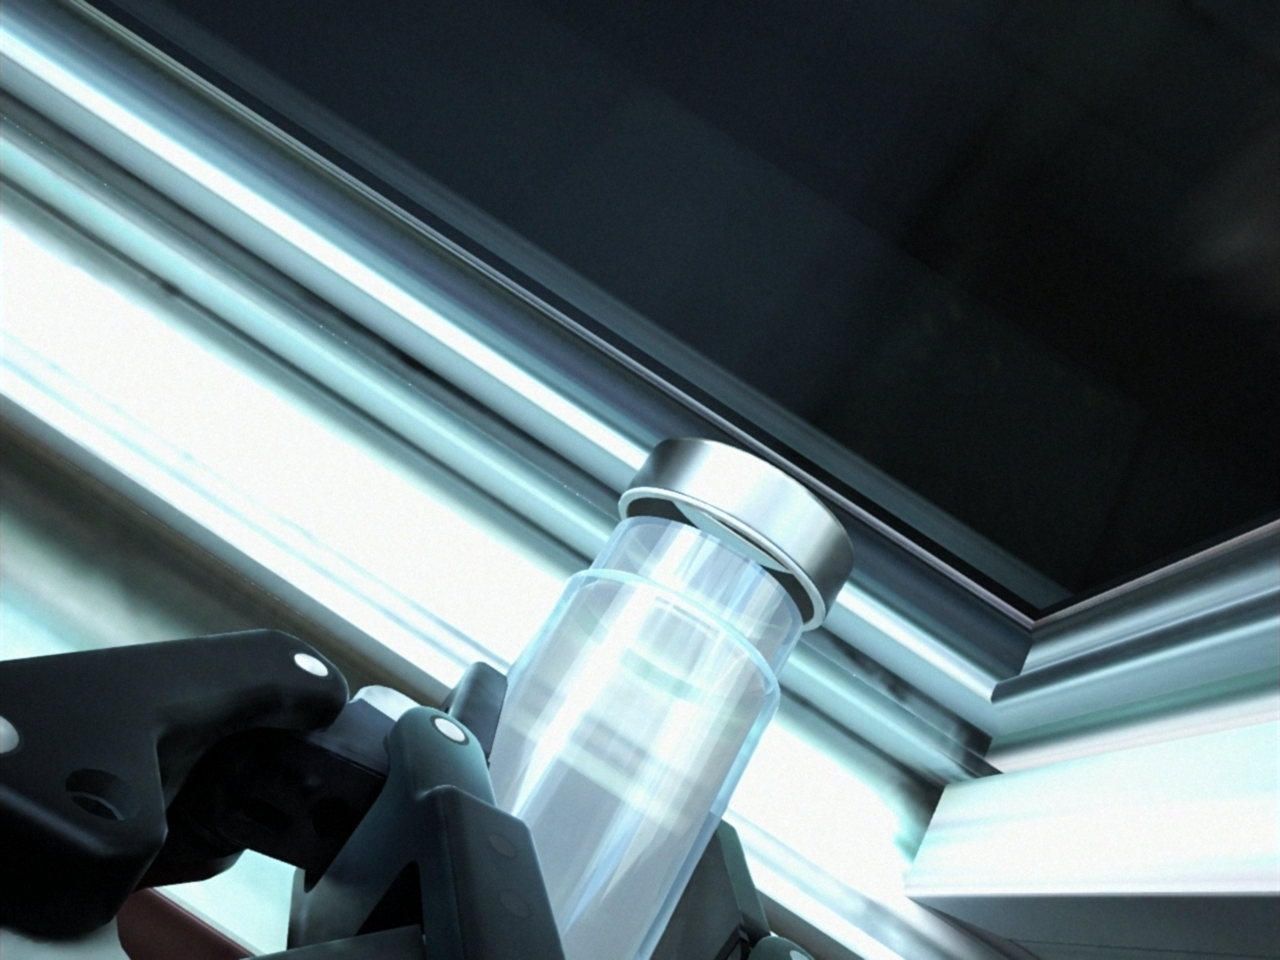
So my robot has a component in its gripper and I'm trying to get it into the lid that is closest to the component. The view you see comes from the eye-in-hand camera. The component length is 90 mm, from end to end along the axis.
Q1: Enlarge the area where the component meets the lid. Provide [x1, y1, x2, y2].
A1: [420, 280, 1080, 940]
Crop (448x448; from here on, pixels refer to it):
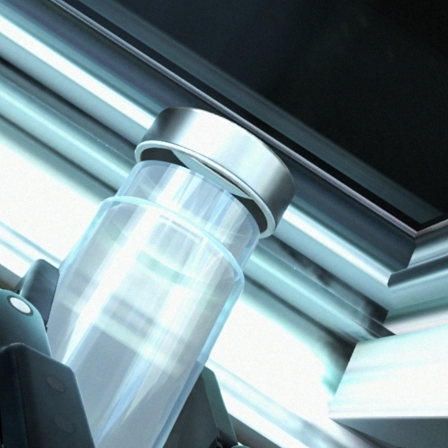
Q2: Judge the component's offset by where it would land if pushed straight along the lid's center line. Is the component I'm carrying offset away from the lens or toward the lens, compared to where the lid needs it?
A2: It's offset toward the lens.
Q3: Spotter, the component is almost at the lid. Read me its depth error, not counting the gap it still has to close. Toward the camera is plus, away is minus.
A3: +5.1 mm
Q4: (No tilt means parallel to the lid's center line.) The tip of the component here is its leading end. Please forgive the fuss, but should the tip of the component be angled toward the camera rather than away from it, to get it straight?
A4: Yes
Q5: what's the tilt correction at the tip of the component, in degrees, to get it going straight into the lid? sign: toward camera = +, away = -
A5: +5°
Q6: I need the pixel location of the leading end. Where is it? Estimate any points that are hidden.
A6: (194, 205)
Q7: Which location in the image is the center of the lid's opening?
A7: (202, 192)
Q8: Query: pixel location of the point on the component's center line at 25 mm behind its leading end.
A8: (148, 284)
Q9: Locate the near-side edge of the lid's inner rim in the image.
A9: (216, 169)
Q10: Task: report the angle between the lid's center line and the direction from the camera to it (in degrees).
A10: 70
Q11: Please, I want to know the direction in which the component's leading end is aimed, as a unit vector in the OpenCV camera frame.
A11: [0.48, -0.76, 0.44]
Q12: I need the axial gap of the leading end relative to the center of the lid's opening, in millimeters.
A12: 6.2
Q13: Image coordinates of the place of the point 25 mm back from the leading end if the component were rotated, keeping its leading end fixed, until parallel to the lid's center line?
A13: (145, 285)
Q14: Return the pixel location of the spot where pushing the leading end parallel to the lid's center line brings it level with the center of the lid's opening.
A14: (205, 187)
